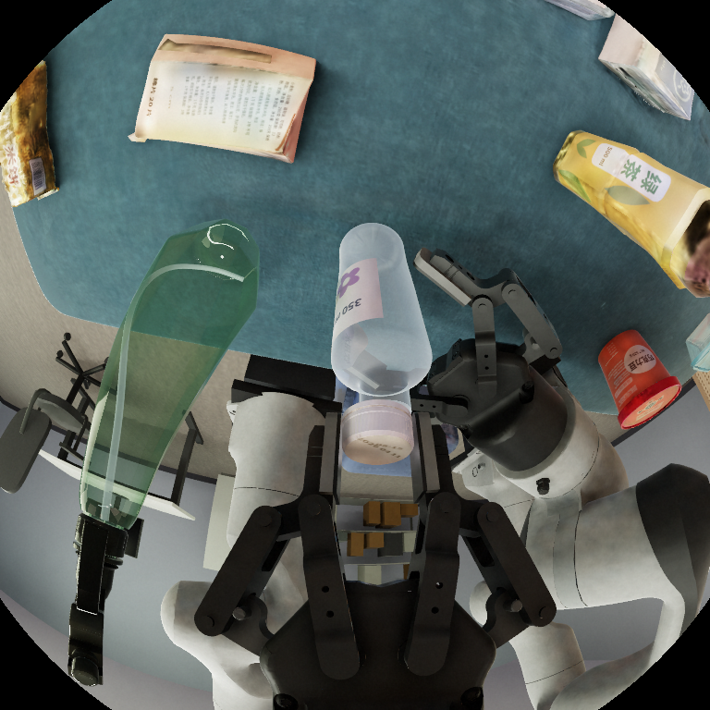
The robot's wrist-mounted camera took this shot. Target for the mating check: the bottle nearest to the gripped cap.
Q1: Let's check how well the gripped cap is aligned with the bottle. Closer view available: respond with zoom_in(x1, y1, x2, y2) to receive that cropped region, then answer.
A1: zoom_in(320, 360, 460, 500)
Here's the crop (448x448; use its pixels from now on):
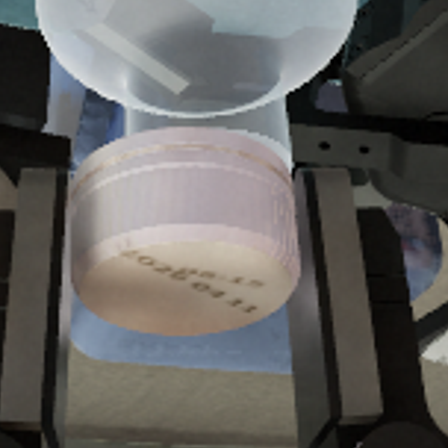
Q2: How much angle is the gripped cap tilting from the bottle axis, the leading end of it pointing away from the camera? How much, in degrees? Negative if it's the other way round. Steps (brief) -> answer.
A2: Leading end at [181, 191]
10 mm back along its center line: [183, 249]
If it were straight, that would be at [183, 252]
The difference has a component of 2.2 px nearer to the camera
At about 2.87 px/mm, that's 2.2 / 2.87 = 0.8 mm
Its rear end leans asin(0.8 / 10) = 5° that way, so its leading end points further from the camera
Answer: 5
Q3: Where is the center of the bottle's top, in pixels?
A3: [209, 171]
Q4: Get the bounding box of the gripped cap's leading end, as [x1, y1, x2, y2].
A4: [70, 126, 292, 245]
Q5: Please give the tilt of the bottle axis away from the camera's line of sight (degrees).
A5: 61°
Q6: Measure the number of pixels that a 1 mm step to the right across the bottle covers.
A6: 6.6
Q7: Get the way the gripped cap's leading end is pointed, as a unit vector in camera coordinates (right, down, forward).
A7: [0.02, -0.71, 0.71]
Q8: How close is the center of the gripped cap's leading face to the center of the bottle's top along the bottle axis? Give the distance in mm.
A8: 3.3 mm
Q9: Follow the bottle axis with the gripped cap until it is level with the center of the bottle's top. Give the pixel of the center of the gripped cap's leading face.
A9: [181, 172]
